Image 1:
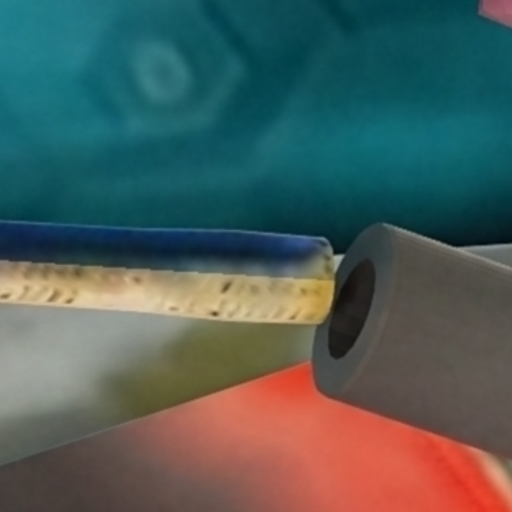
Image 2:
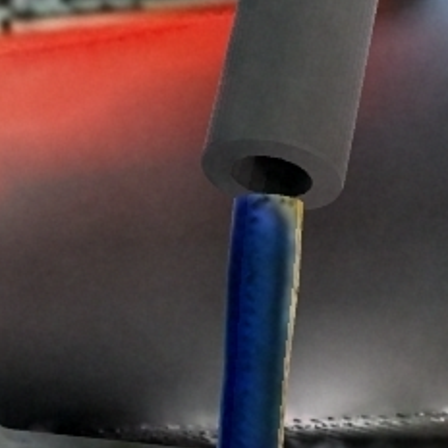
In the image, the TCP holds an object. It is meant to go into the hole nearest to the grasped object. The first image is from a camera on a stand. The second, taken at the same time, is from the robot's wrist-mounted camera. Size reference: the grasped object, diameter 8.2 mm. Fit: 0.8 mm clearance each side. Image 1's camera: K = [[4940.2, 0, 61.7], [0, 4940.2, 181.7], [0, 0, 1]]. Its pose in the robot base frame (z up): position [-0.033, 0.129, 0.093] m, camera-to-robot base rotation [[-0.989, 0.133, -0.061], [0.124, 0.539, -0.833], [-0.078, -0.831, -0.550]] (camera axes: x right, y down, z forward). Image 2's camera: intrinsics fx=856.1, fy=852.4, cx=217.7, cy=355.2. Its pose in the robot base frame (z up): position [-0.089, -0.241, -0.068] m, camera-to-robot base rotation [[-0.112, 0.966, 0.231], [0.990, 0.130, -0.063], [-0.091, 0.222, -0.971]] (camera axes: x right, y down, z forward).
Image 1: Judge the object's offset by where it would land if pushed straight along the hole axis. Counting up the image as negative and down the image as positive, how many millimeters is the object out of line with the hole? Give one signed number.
-1.5 mm
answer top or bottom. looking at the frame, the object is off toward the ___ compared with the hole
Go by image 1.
top
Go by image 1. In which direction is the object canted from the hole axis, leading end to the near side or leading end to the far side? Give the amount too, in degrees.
near side, 1°
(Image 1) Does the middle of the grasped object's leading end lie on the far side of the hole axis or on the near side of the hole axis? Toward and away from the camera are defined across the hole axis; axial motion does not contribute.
near side
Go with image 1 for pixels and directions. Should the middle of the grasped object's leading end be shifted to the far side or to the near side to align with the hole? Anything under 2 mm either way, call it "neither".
neither
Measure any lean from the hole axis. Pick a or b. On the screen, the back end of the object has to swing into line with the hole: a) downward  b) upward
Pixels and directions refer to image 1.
b
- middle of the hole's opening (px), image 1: (351, 309)
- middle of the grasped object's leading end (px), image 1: (321, 281)
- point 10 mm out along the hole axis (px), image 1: (254, 275)
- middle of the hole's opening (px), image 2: (271, 177)
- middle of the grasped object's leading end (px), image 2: (268, 201)
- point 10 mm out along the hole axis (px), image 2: (254, 254)
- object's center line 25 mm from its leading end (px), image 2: (251, 419)
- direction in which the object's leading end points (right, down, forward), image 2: [0.08, -1.00, 0.04]
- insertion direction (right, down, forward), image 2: [0.20, -0.94, 0.26]
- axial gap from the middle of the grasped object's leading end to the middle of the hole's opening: 4.1 mm
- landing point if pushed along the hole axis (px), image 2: (275, 170)
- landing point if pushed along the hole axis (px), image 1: (361, 294)
